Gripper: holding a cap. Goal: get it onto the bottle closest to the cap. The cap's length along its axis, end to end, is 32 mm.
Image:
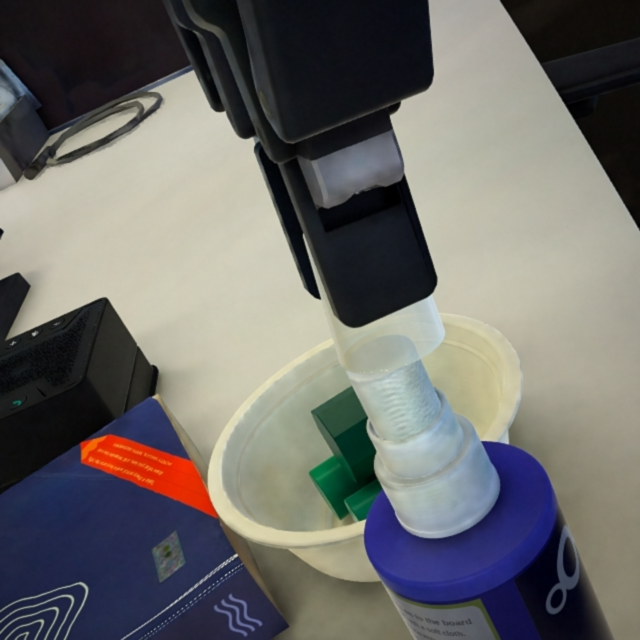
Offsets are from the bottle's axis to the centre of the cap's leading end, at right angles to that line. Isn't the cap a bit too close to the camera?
Yes
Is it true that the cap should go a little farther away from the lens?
Yes
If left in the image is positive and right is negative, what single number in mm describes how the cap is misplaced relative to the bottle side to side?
-3.7 mm
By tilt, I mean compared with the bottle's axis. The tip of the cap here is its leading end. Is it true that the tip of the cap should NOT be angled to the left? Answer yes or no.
yes
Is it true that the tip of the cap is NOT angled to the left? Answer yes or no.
no
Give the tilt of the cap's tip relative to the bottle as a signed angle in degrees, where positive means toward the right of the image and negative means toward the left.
-7°
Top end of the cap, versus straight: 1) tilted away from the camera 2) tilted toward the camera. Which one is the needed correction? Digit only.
2
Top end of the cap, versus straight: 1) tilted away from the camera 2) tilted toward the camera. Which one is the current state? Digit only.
1
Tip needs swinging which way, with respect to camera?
Away from the camera.
